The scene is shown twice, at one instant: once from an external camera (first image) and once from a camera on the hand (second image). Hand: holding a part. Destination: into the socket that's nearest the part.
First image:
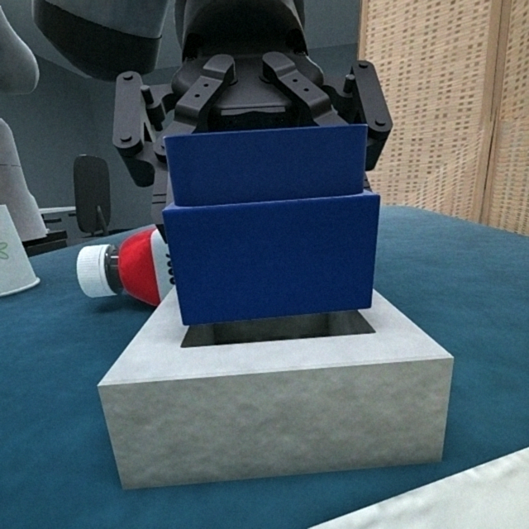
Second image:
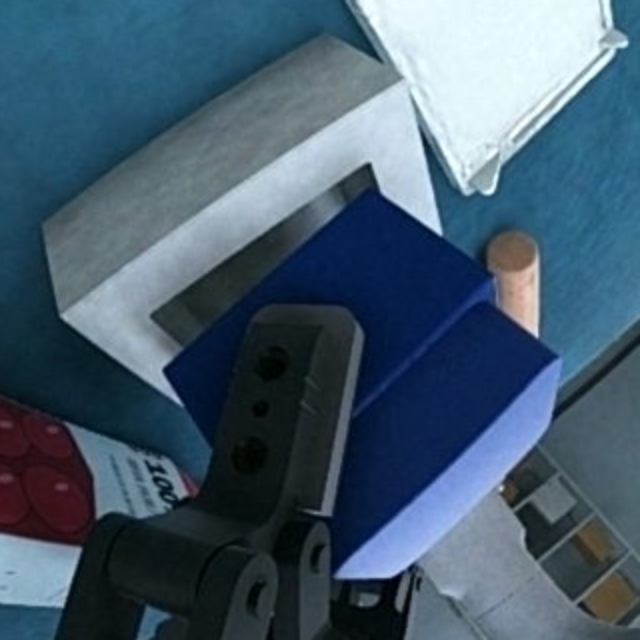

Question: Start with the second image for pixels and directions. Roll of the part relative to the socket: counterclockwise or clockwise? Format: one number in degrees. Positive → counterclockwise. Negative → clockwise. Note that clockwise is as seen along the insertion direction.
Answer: 2
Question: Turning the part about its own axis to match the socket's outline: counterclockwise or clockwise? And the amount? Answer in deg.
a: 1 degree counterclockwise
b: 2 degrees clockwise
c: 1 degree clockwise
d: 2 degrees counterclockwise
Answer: b
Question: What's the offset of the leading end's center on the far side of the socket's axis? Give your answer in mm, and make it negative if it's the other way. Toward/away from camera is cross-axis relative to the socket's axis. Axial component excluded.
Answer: 0.4
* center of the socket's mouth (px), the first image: (272, 302)
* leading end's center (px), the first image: (269, 278)
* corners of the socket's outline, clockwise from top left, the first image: (208, 283), (328, 275), (377, 333), (179, 348)
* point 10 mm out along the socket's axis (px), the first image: (271, 280)
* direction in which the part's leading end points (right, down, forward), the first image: [0.06, 0.93, 0.37]
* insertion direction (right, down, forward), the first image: [0.06, 0.96, 0.26]
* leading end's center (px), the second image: (314, 336)
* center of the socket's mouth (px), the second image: (304, 305)
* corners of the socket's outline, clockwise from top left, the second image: (146, 315), (370, 159), (415, 296), (257, 410)
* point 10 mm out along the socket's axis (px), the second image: (322, 329)
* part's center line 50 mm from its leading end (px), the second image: (444, 468)
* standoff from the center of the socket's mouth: 10.1 mm
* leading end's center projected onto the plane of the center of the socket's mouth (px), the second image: (296, 312)
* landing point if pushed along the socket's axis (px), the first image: (271, 300)
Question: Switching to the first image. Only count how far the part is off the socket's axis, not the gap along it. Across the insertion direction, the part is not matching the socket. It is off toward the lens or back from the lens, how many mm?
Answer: Back from the lens, 2.8 mm.
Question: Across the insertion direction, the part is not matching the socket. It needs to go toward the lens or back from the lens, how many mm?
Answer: Toward the lens, 2.8 mm.
